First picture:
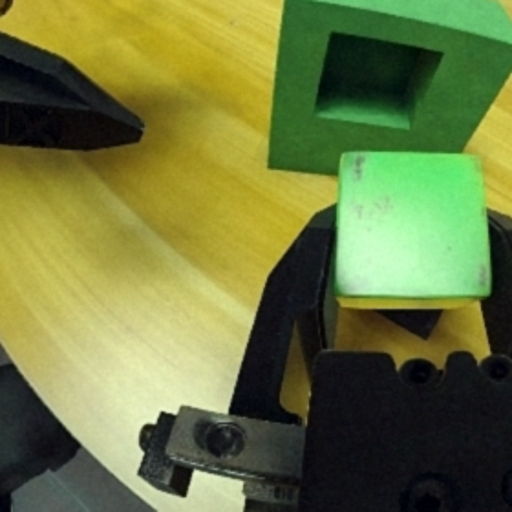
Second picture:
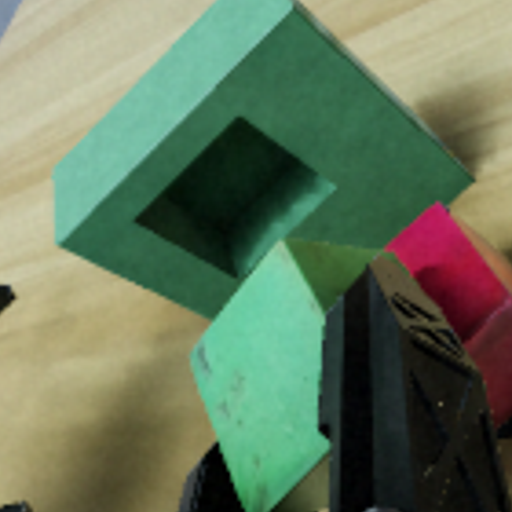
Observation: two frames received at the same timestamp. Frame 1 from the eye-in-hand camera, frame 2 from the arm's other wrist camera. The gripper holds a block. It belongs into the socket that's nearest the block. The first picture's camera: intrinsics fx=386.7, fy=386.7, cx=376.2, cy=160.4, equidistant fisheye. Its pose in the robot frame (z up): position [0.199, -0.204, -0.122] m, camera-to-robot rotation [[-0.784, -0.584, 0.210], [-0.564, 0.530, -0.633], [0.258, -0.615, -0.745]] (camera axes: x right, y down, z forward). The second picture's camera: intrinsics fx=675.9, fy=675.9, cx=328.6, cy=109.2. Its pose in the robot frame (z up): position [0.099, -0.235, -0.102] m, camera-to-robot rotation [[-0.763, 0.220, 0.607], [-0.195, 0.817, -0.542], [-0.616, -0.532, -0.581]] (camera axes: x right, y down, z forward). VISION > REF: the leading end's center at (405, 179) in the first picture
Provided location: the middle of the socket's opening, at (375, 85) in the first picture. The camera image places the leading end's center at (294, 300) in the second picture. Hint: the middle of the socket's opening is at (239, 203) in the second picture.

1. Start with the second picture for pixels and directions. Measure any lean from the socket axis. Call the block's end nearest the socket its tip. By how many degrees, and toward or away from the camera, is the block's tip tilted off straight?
13 degrees, toward the camera.
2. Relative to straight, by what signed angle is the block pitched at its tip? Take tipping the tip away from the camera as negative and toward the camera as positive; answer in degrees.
+13°
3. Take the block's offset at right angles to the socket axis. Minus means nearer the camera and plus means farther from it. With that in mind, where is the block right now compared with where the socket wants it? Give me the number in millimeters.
-5.7 mm
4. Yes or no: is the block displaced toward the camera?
Yes
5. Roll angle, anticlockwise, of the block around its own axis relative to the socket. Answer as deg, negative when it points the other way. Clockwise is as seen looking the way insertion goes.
14
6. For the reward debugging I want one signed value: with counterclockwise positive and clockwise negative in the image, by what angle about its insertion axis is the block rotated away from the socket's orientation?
14°
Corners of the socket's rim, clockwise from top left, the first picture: (330, 31), (445, 52), (409, 129), (312, 116)
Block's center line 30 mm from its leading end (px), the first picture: (406, 273)
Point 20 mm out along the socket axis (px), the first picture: (378, 120)
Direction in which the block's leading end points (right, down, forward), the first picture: [0.02, -0.90, 0.43]
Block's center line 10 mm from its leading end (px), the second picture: (312, 335)
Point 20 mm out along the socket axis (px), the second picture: (256, 246)
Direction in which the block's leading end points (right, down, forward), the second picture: [-0.46, -0.62, 0.64]
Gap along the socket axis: 48.0 mm
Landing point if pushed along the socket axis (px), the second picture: (246, 184)
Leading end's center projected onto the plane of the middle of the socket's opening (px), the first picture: (392, 82)
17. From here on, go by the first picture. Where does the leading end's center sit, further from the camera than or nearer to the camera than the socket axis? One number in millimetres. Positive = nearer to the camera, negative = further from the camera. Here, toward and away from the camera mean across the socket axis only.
0.8
